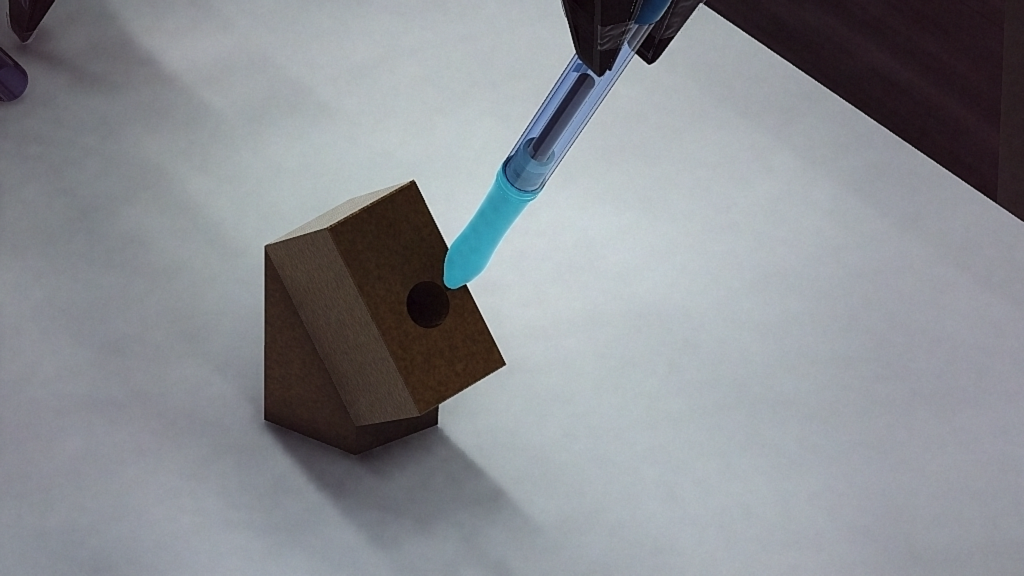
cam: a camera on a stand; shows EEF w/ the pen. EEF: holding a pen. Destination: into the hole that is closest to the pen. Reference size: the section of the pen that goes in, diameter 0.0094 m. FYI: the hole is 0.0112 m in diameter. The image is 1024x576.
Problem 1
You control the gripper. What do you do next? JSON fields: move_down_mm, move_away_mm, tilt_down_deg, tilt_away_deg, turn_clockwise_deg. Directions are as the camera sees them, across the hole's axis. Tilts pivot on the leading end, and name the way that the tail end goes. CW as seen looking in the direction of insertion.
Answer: {"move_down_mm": 2.1, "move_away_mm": 0.4, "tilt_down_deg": 23, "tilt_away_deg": 0, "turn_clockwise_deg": 0}

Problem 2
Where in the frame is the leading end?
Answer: (445, 291)

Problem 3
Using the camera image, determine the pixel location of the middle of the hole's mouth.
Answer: (428, 304)

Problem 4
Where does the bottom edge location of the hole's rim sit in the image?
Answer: (433, 328)

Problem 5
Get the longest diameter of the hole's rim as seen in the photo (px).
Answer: 48

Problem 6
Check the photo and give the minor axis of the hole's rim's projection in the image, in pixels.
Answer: 43

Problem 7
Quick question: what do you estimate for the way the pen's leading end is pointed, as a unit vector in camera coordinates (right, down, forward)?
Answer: [-0.33, 0.47, 0.82]

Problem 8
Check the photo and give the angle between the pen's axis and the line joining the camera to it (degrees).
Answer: 34

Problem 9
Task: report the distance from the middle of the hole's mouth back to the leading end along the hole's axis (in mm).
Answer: 11

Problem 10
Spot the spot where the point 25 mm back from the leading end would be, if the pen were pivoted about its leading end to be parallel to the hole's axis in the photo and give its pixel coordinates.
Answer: (493, 279)
